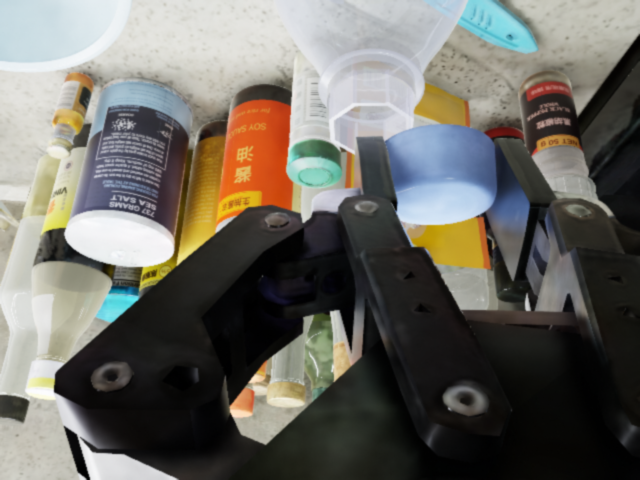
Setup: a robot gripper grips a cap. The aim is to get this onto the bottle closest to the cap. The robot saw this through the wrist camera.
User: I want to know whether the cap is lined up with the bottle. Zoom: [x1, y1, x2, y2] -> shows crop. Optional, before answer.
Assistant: [280, 0, 610, 330]
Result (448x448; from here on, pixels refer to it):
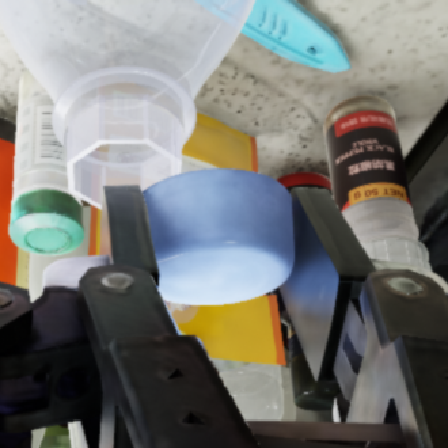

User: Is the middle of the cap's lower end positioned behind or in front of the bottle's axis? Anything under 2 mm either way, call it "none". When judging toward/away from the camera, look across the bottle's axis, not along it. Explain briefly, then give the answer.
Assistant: Leading end at (209, 209), bottle at (123, 176)
Gap along the axis ≈ 15.5 mm
Pushed straight on, it lands at (205, 149)
Its miss has a component of 22.6 px toward the viewer
Scale that way ≈ 2.94 px/mm
Offset = 22.6 / 2.94 = 7.7 mm
Answer: in front

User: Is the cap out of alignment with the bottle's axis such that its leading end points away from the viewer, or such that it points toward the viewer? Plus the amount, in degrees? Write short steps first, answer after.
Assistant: Leading end at (209, 209)
10 mm back along its center line: (212, 254)
If it were straight, that would be at (212, 251)
The difference has a component of 3.4 px away from the viewer
At about 2.75 px/mm, that's 3.4 / 2.75 = 1.2 mm
Its rear end leans asin(1.2 / 10) = 7° that way, so its leading end points toward the viewer
Answer: toward, 7°
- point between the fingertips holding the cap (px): (208, 229)
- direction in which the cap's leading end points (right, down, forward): [0.01, -0.93, 0.36]
